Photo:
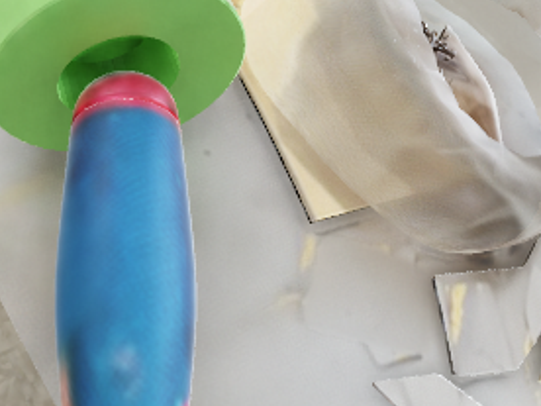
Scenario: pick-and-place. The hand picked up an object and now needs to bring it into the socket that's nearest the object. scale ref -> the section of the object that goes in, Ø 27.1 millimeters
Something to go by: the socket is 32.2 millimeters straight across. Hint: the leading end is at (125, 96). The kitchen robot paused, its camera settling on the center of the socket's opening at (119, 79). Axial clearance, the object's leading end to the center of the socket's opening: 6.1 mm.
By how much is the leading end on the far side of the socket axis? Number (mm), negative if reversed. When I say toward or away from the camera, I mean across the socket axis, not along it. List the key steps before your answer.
Leading end at (125, 96), socket at (119, 79)
Gap along the axis ≈ 6.1 mm
Pushed straight in, it lands at (119, 78)
Its miss has a component of 0.3 px to the near side
Scale that way ≈ 2.32 px/mm
Offset = 0.3 / 2.32 = 0.1 mm
So: -0.1

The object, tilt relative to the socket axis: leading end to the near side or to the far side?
far side

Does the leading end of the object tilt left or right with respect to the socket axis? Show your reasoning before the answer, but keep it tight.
Leading end at (125, 96)
50 mm back along its center line: (125, 278)
If it were straight, that would be at (181, 277)
The difference has a component of 53.4 px left
At about 4.69 px/mm, that's 53.4 / 4.69 = 11.4 mm
Its back end leans asin(11.4 / 50) = 13° that way, so its leading end points right
So: right
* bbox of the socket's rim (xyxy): [57, 35, 179, 116]
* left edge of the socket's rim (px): (59, 98)
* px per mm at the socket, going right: 3.9
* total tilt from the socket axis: 15°
